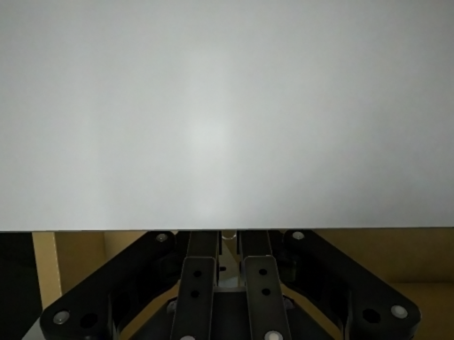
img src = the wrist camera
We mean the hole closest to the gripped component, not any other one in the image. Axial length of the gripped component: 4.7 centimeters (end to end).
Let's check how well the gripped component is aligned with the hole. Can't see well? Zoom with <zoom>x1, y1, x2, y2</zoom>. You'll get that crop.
<zoom>170, 200, 270, 300</zoom>
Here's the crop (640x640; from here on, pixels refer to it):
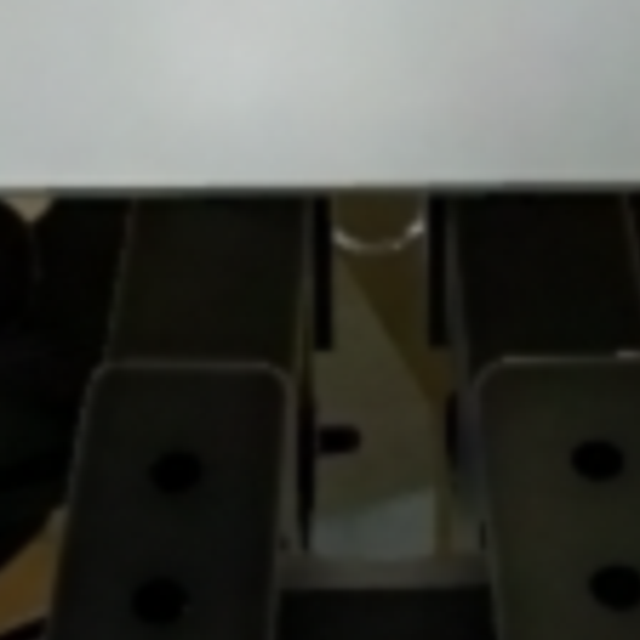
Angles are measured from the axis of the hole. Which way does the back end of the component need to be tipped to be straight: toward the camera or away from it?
The back end needs to be tipped away from the camera.
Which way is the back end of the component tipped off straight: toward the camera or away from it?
The back end is tipped toward the camera.
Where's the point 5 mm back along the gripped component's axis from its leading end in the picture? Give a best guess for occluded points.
(376, 207)
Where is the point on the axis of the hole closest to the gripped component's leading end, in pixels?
(273, 229)
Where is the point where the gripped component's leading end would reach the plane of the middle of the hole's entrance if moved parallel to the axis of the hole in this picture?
(375, 472)
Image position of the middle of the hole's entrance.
(275, 441)
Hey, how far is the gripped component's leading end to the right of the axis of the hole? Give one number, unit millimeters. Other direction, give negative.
9.4
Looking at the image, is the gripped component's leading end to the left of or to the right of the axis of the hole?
Right
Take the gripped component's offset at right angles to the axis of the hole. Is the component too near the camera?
Yes
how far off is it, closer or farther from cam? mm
closer, 5.9 mm
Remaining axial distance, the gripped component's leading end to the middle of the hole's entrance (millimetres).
21.7 mm
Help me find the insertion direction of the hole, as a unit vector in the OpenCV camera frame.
[0.00, 0.97, 0.23]
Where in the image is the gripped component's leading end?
(376, 254)
